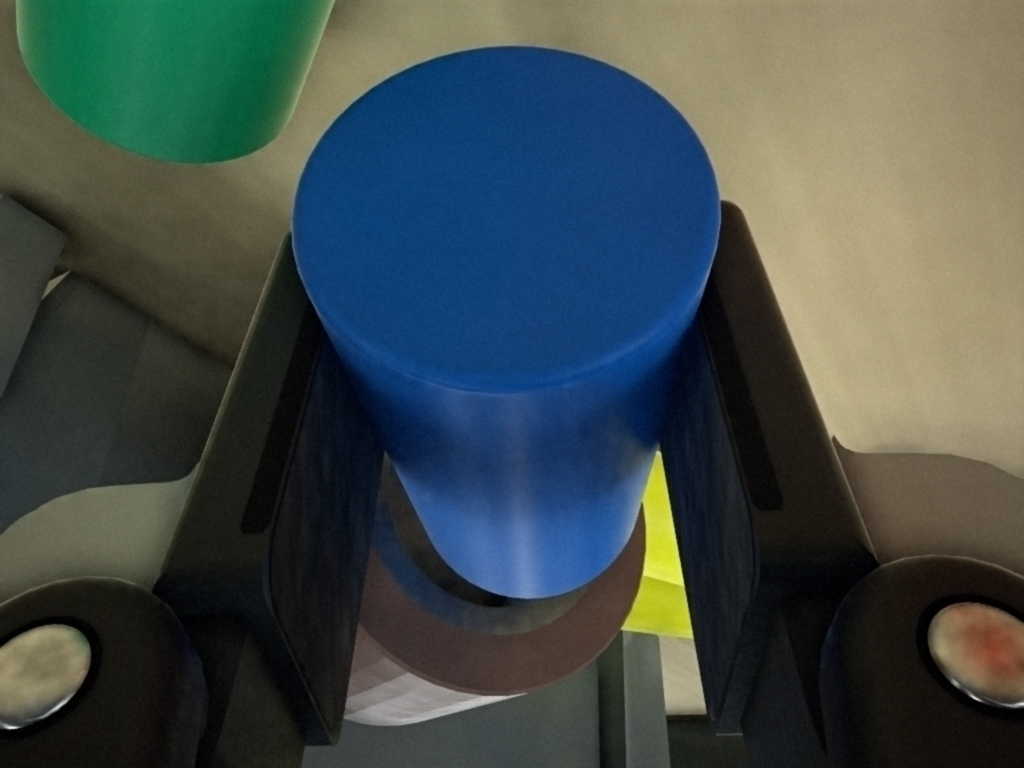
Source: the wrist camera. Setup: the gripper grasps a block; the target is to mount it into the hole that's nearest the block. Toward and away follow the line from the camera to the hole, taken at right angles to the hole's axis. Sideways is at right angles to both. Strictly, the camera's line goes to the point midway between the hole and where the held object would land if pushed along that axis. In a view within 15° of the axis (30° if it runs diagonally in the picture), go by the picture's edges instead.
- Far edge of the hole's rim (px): (561,446)
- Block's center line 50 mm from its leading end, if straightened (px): (789,302)
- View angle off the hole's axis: 30°
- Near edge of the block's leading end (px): (448,565)
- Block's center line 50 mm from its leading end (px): (510,279)
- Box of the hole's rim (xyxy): [388, 399, 585, 606]
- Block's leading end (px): (529,489)
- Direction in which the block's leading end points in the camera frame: [0.05, 0.45, 0.89]
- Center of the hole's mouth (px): (491,498)
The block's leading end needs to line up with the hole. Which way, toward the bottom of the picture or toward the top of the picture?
Up
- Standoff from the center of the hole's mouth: 11.1 mm
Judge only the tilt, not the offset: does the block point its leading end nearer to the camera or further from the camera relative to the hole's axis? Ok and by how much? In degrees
Further, 22°
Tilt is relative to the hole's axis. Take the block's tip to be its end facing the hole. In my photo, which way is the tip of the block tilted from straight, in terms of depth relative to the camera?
Away from the camera
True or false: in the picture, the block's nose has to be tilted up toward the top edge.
True
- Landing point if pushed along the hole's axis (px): (495,513)
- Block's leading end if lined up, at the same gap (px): (524,472)
